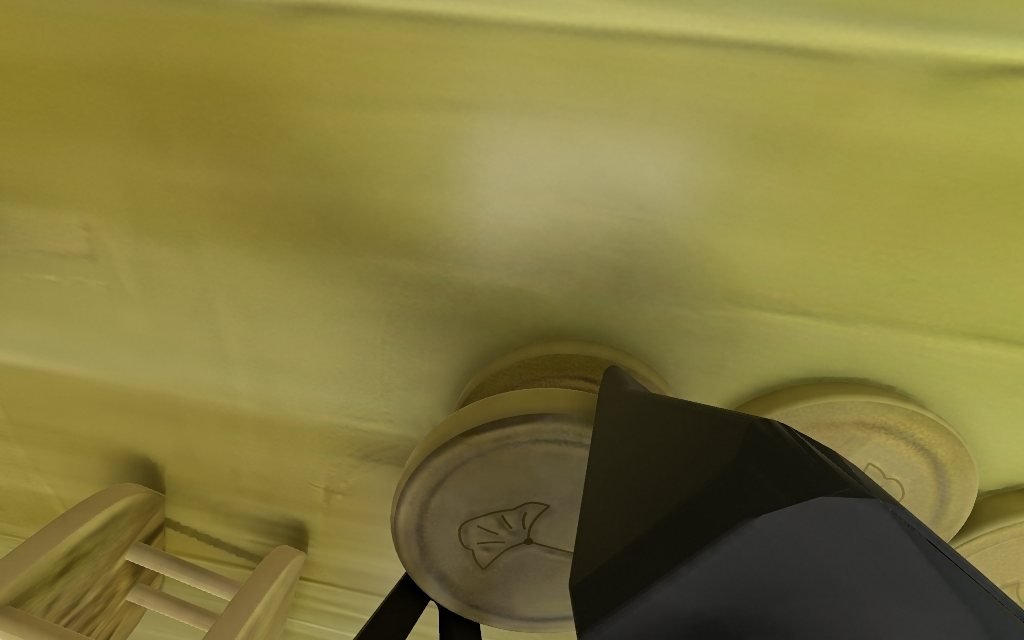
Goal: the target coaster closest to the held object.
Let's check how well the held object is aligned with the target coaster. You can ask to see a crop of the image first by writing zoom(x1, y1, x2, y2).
zoom(320, 170, 790, 640)
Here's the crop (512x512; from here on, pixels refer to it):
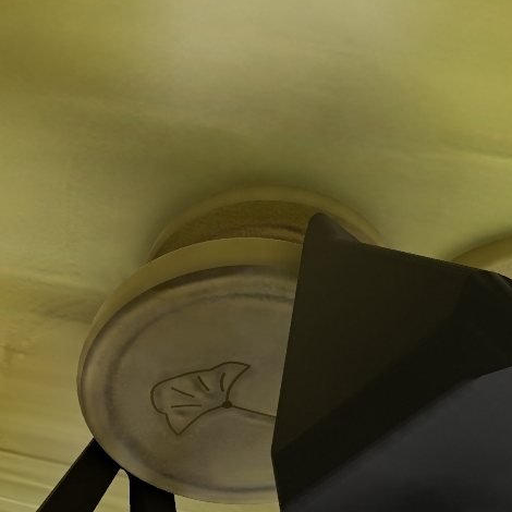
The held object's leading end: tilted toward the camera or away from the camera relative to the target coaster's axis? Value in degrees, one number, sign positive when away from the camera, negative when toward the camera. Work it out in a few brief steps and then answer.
Leading end at [242, 369]
10 mm back along its center line: [245, 405]
If it were straight, that would be at [240, 405]
The difference has a component of 0.2 px toward the camera
At about 3.05 px/mm, that's 0.2 / 3.05 = 0.1 mm
Its back end leans asin(0.1 / 10) = 1° that way, so its leading end points away from the camera
Answer: 1
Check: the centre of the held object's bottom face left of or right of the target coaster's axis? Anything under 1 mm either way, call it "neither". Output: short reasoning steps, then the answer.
Leading end at [242, 369], target coaster at [268, 315]
Gap along the axis ≈ 20.0 mm
Pushed straight on, it lands at [246, 313]
Its miss has a component of 22.3 px left
Scale that way ≈ 3.39 px/mm
Offset = 22.3 / 3.39 = 6.6 mm
Answer: left
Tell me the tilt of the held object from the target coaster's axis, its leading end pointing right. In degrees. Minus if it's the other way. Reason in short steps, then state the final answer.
Leading end at [242, 369]
10 mm back along its center line: [245, 405]
If it were straight, that would be at [240, 405]
The difference has a component of 5.2 px right
At about 4.35 px/mm, that's 5.2 / 4.35 = 1.2 mm
Its back end leans asin(1.2 / 10) = 7° that way, so its leading end points left
Answer: -7
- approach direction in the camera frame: [0.13, -0.37, 0.92]
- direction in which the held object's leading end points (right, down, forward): [0.01, -0.37, 0.93]
